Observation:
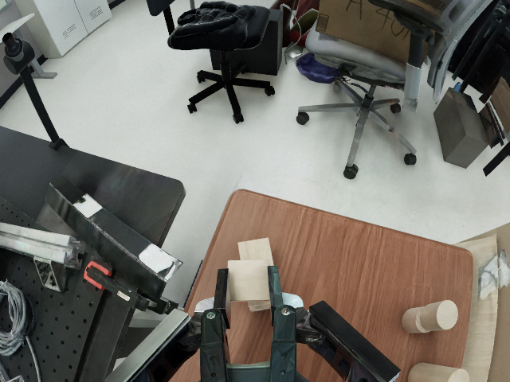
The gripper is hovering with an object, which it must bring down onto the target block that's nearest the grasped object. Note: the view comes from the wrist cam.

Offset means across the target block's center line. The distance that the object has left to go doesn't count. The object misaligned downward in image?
Yes
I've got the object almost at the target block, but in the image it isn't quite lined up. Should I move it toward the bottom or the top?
top
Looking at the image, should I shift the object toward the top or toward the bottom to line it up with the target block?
Shift it toward the top of the image.
